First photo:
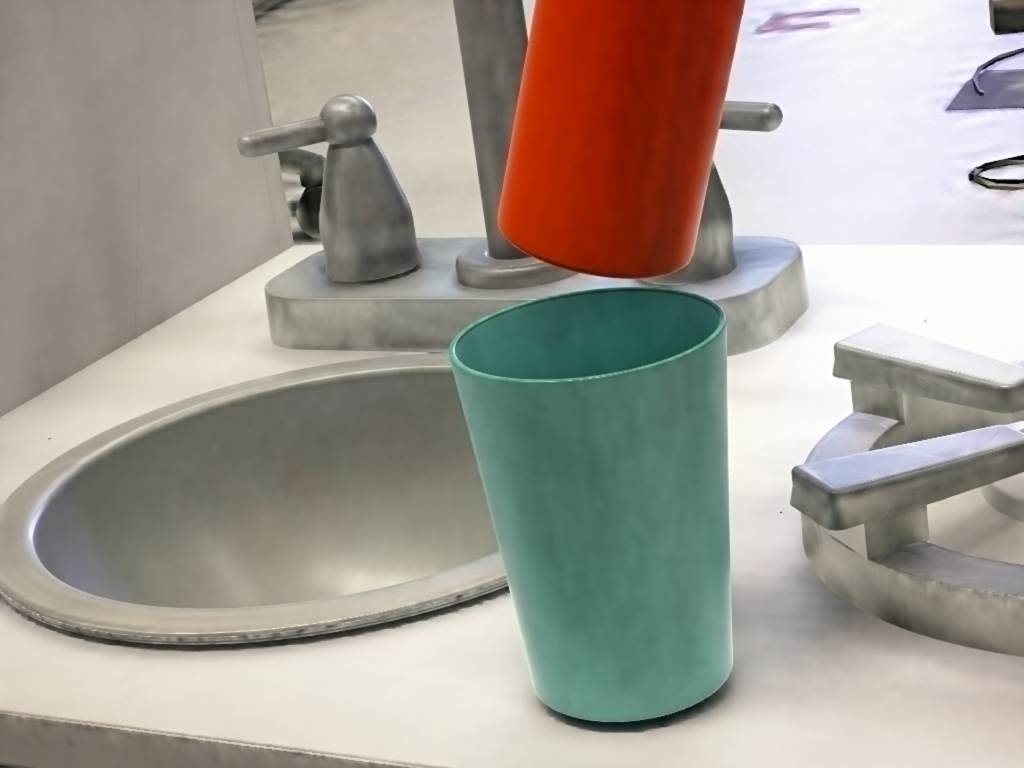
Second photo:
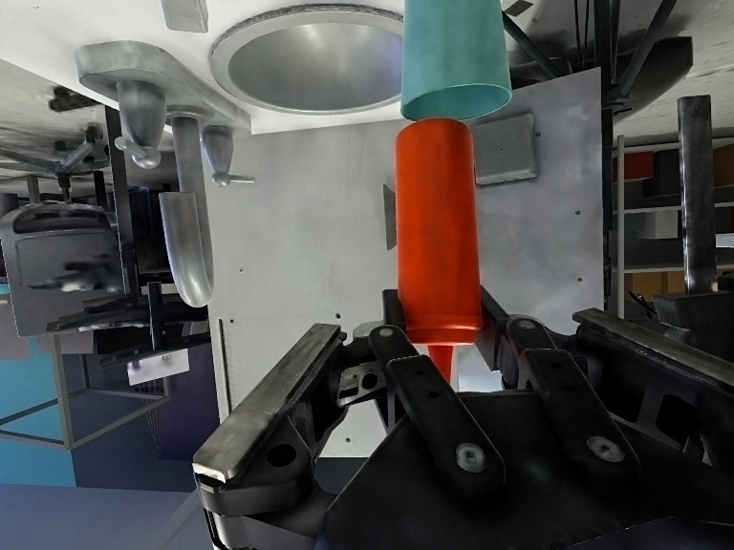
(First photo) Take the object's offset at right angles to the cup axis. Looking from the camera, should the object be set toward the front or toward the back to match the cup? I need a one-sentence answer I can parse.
It should be set toward the front.
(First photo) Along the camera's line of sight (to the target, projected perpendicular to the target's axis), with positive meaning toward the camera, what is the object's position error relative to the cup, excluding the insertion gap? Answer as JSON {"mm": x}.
{"mm": -9.9}
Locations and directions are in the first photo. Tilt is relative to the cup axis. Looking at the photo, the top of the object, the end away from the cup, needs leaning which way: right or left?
left
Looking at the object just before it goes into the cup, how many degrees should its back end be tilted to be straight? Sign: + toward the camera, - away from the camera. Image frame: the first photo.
-6.2°
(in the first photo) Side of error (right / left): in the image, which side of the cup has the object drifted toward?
Right
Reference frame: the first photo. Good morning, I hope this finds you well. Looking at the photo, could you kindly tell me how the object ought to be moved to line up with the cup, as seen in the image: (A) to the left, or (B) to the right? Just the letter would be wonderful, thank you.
A
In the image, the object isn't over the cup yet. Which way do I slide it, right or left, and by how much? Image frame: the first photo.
Left, 3.5 mm
